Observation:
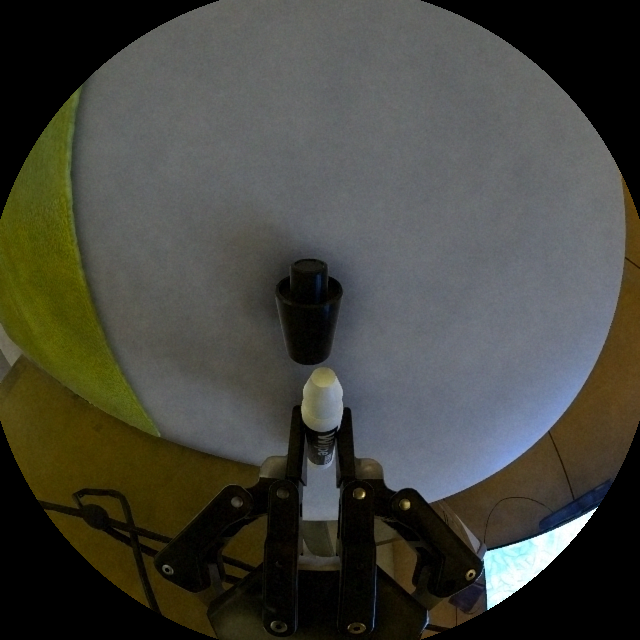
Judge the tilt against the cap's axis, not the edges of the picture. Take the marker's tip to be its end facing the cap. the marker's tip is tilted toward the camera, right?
yes
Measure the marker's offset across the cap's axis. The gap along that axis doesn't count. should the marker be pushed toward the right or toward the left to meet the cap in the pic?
toward the left
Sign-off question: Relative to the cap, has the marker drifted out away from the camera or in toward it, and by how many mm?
In toward the camera, 8 mm
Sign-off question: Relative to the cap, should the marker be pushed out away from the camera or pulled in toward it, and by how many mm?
Out away from the camera, 8 mm
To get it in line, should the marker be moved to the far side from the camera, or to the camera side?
To the far side from the camera, 8 mm.
